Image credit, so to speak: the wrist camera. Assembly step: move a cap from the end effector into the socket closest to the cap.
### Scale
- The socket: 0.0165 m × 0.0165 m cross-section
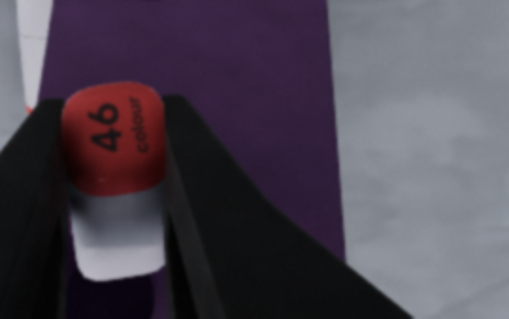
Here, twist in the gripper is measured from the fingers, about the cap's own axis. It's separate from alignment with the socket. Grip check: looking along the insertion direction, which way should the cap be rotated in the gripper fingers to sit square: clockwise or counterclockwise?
Clockwise

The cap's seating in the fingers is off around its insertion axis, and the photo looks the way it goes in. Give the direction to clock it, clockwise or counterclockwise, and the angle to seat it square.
clockwise, 7.2°

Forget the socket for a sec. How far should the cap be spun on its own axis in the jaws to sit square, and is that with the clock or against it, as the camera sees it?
7.2 degrees with the clock

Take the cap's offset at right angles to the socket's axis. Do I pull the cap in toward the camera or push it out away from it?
Pull it in toward the camera, 3 mm.

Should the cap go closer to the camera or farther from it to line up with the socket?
Closer

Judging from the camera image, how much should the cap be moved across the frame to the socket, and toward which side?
2 mm toward the left

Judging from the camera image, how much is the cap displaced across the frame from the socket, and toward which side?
2 mm toward the right

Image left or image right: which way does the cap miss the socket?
Image right

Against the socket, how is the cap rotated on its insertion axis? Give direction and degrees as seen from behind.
Anticlockwise 13.1°

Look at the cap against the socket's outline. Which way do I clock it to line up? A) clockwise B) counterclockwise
A

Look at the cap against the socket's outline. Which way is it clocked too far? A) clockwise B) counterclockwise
B
